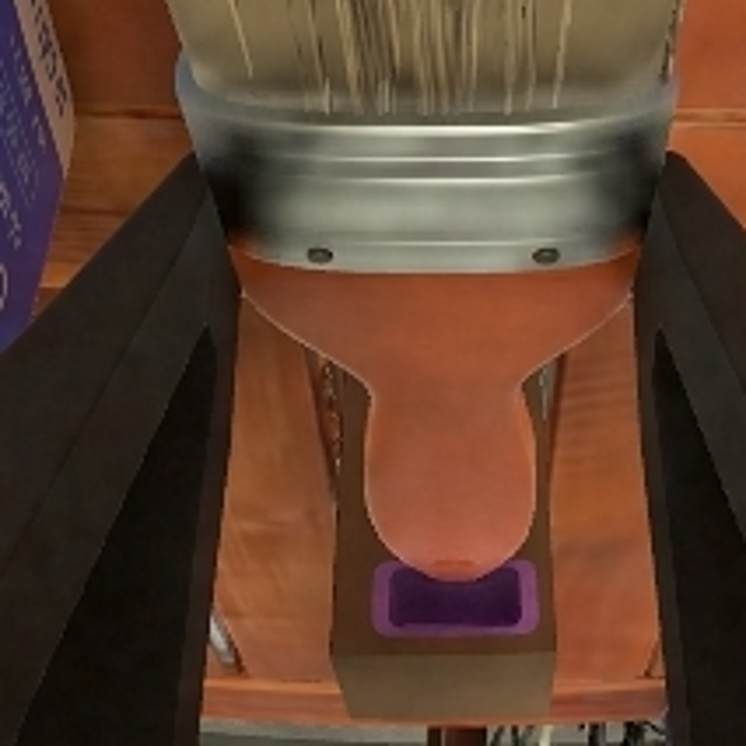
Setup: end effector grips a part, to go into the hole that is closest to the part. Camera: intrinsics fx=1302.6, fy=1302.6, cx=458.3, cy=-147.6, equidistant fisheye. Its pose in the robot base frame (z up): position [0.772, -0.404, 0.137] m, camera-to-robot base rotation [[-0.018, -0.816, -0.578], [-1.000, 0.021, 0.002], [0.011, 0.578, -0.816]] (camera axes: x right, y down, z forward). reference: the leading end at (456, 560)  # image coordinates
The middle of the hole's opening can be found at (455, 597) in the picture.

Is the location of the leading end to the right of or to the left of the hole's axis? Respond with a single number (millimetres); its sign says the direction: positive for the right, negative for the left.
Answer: 0.5

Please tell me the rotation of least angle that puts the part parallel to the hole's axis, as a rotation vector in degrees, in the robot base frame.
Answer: [0, 9, 0]

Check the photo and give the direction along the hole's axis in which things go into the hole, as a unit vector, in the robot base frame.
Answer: [-1.00, 0.00, 0.00]

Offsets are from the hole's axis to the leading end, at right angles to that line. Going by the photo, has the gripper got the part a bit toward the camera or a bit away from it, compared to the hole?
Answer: A bit away from the camera, 4.3 mm.

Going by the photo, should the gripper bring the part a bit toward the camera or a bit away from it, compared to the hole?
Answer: A bit toward the camera, 4.3 mm.

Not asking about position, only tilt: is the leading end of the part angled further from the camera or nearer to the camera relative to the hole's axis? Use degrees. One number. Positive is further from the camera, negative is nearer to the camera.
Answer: 9

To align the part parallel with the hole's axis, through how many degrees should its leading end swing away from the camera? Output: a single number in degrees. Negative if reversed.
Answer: -9
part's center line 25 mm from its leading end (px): (453, 519)
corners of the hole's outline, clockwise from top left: (389, 568), (519, 566), (522, 626), (388, 628)
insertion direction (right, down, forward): [0.02, 0.82, 0.58]
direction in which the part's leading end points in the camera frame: [0.01, 0.71, 0.70]
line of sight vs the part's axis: 14°
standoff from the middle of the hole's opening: 5.8 mm
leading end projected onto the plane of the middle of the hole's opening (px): (456, 574)
